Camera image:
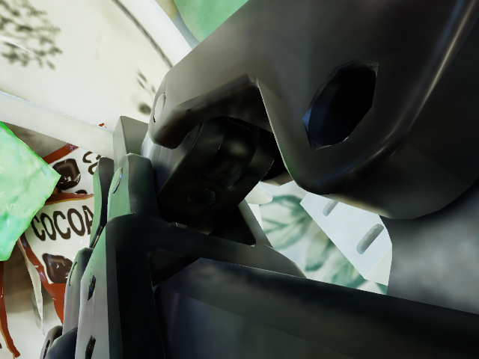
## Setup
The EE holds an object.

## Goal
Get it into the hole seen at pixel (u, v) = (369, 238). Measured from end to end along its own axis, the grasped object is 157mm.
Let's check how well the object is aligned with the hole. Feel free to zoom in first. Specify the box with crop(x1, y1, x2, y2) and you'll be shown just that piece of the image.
crop(250, 140, 430, 320)
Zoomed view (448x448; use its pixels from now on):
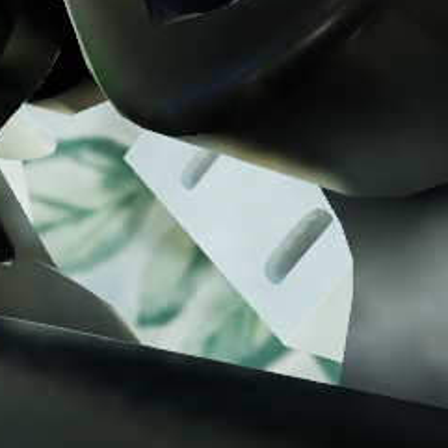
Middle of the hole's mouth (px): [295, 244]
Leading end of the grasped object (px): [53, 149]
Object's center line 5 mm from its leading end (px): [23, 139]
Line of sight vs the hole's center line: 34 degrees
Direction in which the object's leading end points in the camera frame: [0.88, 0.32, 0.35]
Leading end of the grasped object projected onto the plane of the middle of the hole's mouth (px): [251, 229]

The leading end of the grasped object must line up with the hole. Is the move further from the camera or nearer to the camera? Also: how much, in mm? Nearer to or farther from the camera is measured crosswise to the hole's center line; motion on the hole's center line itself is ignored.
9.2 mm nearer

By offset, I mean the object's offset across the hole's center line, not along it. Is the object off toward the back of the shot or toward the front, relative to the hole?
Toward the back

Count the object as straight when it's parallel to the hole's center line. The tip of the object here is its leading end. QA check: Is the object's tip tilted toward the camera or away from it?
The tip is tilted 15° toward the camera.

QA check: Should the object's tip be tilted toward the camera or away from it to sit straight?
The tip should be tilted 15° away from the camera.
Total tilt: 15 degrees
